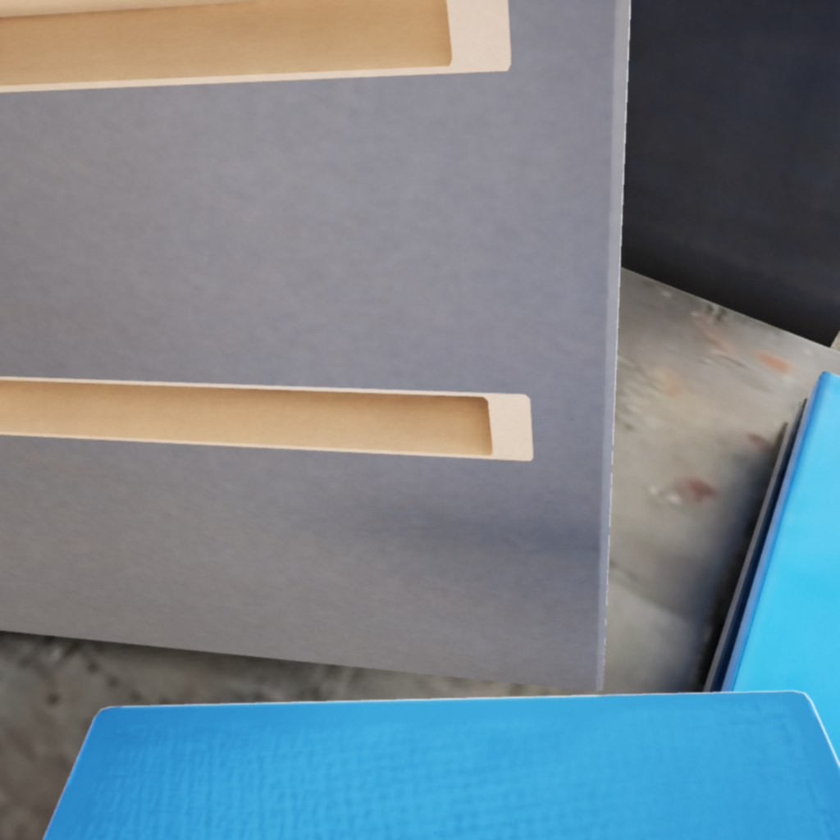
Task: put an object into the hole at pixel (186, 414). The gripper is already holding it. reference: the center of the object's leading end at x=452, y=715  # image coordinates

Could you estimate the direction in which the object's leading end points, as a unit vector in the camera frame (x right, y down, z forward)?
[0.03, -0.56, 0.83]
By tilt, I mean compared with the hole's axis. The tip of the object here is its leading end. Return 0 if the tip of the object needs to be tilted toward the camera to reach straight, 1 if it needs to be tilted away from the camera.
0
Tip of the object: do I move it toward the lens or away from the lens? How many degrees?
Toward the lens, 15°
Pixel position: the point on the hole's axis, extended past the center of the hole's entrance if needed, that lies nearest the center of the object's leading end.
x=91, y=609
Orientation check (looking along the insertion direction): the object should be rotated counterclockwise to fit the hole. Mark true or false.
True
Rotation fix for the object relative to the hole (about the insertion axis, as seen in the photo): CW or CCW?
CCW
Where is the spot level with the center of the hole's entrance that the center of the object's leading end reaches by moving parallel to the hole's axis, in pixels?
x=485, y=508
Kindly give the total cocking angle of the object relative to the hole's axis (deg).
15 deg
